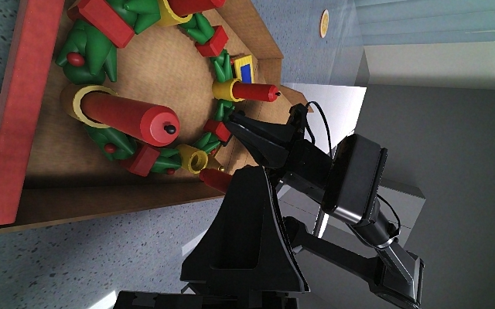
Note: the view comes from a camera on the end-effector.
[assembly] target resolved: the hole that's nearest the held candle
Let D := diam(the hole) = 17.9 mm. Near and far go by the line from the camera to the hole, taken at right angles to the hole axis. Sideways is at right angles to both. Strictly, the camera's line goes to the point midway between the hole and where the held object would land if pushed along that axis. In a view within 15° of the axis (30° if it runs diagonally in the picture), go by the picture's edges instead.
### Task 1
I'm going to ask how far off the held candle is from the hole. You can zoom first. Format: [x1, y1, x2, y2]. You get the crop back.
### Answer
[160, 110, 260, 210]
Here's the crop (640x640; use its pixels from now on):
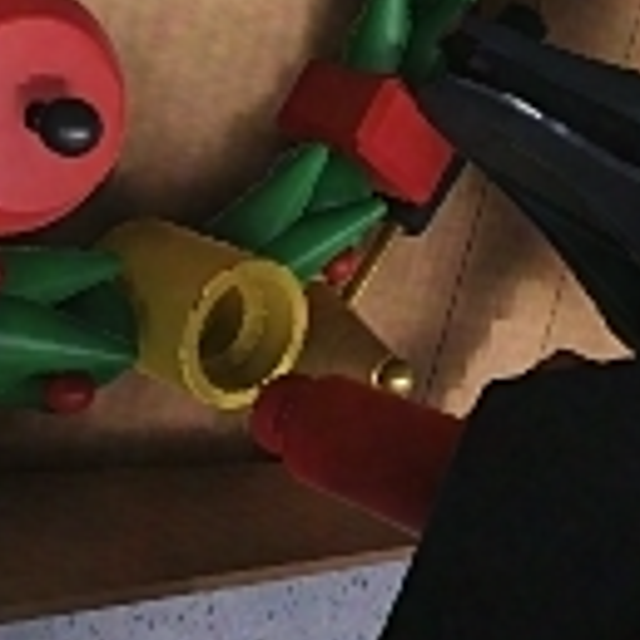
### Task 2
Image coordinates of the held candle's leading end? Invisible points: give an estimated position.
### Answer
(281, 409)
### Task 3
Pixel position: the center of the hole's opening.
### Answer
(248, 334)
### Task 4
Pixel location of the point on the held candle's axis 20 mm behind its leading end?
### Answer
(373, 448)
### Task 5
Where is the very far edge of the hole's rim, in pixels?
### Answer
(286, 353)
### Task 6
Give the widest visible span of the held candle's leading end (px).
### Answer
84 px
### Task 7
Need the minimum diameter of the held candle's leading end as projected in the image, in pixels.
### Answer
62 px
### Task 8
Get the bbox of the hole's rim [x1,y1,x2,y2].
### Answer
[198, 277, 294, 392]
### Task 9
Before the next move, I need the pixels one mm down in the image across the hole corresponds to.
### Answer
6.6
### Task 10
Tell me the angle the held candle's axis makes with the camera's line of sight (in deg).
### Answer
41.9°
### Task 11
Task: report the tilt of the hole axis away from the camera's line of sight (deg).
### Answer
44.9°
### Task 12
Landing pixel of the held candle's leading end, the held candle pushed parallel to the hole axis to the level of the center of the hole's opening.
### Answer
(224, 383)
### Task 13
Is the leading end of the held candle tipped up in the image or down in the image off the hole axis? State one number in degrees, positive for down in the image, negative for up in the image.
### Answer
1.7
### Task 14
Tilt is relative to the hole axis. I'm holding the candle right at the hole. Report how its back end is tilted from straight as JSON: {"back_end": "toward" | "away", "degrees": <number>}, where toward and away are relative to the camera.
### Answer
{"back_end": "toward", "degrees": 6.0}
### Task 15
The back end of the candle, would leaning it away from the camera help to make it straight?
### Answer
Yes
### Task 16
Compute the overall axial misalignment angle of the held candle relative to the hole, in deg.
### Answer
6.2°
